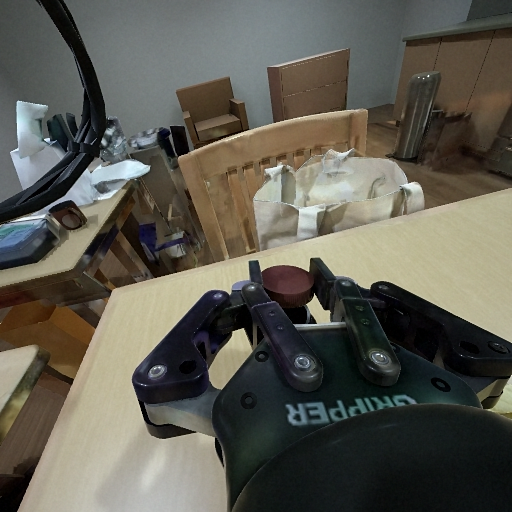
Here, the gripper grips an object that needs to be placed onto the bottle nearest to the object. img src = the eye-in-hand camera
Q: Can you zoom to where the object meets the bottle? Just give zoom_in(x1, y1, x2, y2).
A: zoom_in(220, 240, 350, 370)
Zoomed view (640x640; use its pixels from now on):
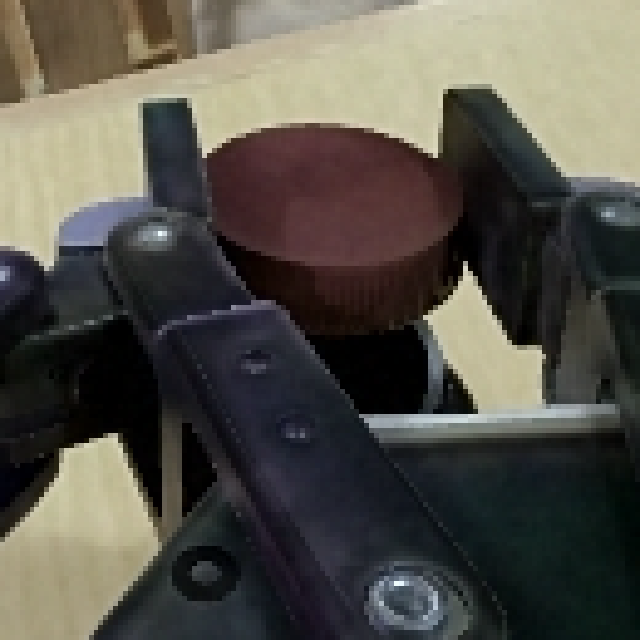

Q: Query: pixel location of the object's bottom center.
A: (321,247)

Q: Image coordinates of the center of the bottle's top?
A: (330,365)

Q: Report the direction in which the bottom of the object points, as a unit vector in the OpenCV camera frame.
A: [0.01, 0.90, 0.43]

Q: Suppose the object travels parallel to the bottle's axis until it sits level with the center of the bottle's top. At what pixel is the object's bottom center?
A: (335,331)

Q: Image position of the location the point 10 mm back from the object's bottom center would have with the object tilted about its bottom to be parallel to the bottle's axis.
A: (314,203)

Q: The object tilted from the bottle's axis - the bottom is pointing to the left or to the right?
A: left

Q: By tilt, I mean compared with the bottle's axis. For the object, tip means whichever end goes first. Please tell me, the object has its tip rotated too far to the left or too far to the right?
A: Too far to the left.

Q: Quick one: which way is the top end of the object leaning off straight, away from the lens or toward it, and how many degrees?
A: Away from the lens, 16°

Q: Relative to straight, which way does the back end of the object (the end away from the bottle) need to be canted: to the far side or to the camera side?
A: Camera side

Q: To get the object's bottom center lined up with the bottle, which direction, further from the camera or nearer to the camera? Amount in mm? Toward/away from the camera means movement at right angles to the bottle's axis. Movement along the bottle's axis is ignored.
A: nearer, 6.3 mm
